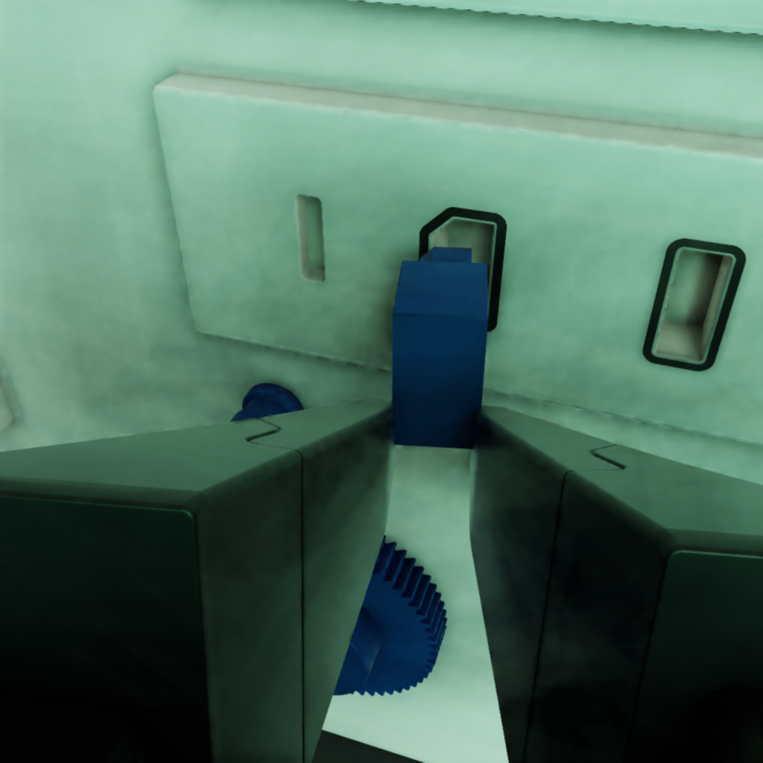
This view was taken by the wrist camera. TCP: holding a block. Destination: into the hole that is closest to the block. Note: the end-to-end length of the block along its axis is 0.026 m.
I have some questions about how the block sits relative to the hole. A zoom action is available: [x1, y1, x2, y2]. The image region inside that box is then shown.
[320, 100, 630, 410]
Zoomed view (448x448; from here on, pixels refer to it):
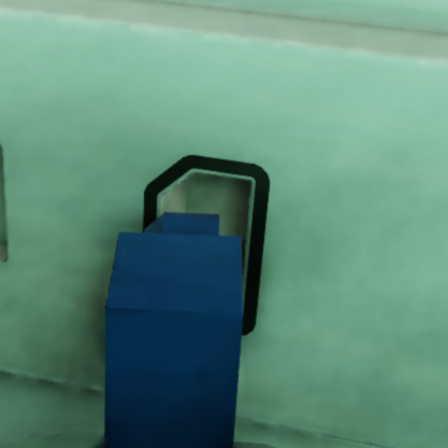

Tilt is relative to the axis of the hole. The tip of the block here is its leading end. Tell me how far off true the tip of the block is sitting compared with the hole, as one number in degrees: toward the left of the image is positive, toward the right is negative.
10°

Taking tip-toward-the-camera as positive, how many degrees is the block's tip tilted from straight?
-10 degrees

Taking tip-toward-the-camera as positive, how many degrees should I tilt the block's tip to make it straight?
10 degrees
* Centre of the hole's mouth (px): (201, 247)
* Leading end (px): (179, 282)
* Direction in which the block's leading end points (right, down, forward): [0.10, -0.54, 0.83]
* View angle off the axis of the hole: 33°
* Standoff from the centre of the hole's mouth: 8 mm
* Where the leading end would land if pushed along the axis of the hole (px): (198, 245)
